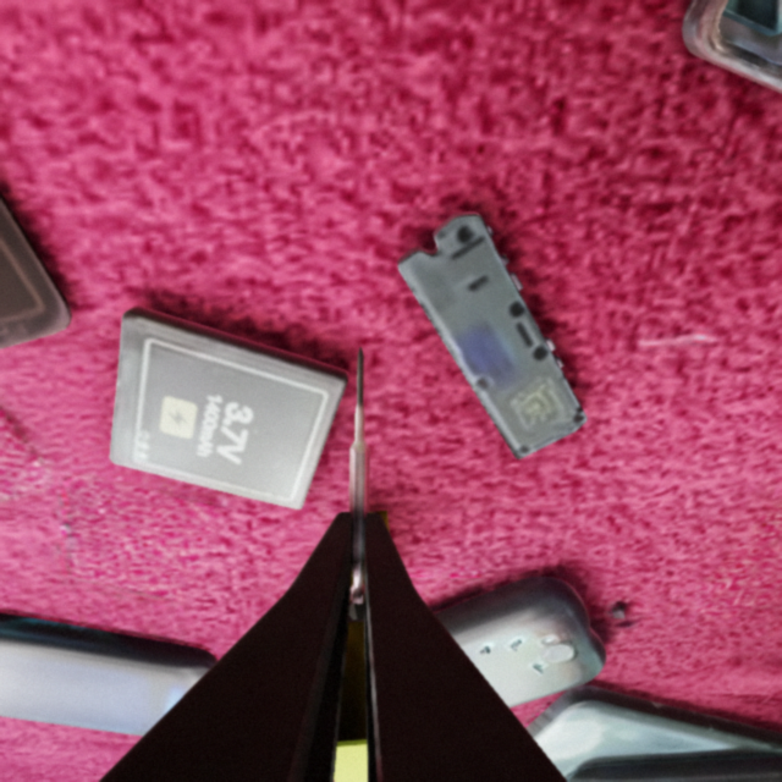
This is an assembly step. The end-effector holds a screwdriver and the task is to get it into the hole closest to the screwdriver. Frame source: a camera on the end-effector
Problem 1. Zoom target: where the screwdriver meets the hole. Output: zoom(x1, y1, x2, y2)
zoom(240, 480, 410, 650)
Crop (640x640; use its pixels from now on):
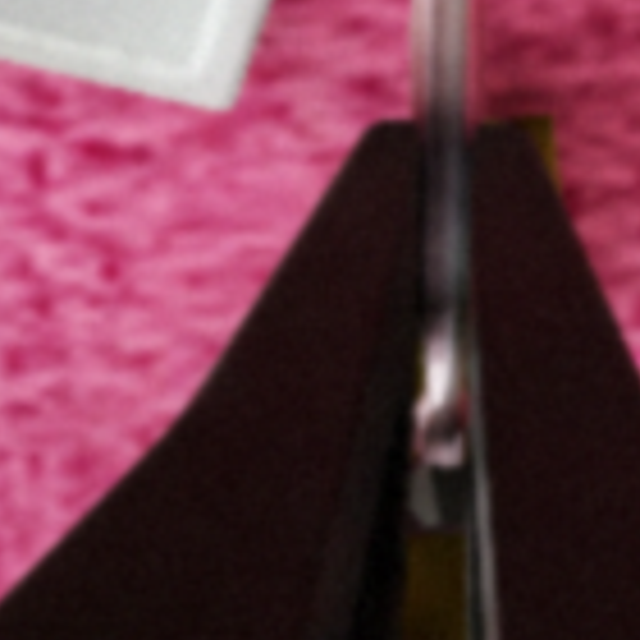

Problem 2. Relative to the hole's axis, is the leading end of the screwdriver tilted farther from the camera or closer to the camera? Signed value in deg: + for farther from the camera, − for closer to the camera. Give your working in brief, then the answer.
Leading end at (444, 450)
30 mm back along its center line: (446, 26)
If it were straight, that would be at (376, 107)
The difference has a component of 78.3 px farther from the camera
At about 11.52 px/mm, that's 78.3 / 11.52 = 6.8 mm
Its rear end leans asin(6.8 / 30) = 13° that way, so its leading end points closer to the camera
Answer: -13

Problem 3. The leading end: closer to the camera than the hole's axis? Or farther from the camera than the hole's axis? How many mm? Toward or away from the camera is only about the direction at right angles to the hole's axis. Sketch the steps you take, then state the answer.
Leading end at (444, 450), hole at (446, 488)
Gap along the axis ≈ 3.2 mm
Pushed straight in, it lands at (450, 482)
Its miss has a component of 4.8 px farther from the camera
Scale that way ≈ 13.45 px/mm
Offset = 4.8 / 13.45 = 0.4 mm
Answer: 0.4 mm farther

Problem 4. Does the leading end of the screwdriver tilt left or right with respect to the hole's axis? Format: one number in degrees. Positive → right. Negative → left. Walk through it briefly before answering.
Leading end at (444, 450)
30 mm back along its center line: (446, 26)
If it were straight, that would be at (376, 107)
The difference has a component of 87.1 px right
At about 17.12 px/mm, that's 87.1 / 17.12 = 5.1 mm
Its rear end leans asin(5.1 / 30) = 10° that way, so its leading end points left
Answer: -10

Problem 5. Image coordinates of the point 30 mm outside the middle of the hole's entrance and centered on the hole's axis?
(380, 155)

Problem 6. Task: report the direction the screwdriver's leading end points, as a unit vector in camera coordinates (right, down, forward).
[-0.02, 0.97, 0.24]

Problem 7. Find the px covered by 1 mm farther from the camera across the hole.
13.5
